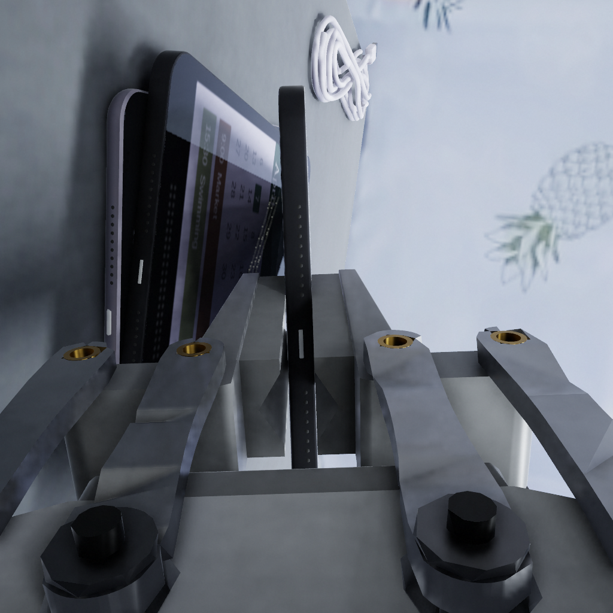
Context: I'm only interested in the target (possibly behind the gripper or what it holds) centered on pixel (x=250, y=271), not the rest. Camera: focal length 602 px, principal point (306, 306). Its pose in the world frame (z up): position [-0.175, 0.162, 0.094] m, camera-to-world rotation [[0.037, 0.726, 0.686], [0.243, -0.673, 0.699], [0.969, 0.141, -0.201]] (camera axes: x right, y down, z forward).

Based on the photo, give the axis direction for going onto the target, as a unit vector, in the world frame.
[0.00, 0.00, -1.00]
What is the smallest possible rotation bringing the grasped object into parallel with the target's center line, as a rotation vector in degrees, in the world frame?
[15, 0, 0]
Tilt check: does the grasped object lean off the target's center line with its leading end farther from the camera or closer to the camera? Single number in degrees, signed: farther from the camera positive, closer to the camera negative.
-11
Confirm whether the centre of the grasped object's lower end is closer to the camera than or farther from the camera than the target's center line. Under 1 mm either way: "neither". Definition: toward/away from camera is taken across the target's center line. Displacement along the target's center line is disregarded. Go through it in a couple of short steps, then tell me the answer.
Leading end at (296, 324), target at (250, 271)
Gap along the axis ≈ 28.8 mm
Pushed straight on, it lands at (229, 313)
Its miss has a component of 14.4 px closer to the camera
Scale that way ≈ 0.72 px/mm
Offset = 14.4 / 0.72 = 20.0 mm
Final answer: closer
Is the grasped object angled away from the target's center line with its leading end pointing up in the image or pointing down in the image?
down
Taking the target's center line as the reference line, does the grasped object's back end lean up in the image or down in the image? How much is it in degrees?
up, 10 degrees
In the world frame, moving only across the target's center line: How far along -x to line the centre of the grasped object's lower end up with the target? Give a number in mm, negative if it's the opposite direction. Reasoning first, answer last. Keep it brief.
Move down in the image ≈ -19.5 mm, along [0.72, -0.69, 0.00]
Move farther from the camera ≈ 20.0 mm, along [0.69, 0.72, 0.00]
x: -19.5 × 0.72 + 20.0 × 0.69 = -0.2 mm
Final answer: 0.2
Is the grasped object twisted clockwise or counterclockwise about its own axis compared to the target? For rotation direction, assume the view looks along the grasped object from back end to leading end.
clockwise
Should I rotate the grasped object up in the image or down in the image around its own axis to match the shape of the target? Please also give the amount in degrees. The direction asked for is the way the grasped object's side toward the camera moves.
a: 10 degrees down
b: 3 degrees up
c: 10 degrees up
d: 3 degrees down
d
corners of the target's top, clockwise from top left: (173, 36), (312, 158), (285, 378), (127, 493)
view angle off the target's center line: 73 degrees
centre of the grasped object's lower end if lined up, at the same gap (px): (313, 279)
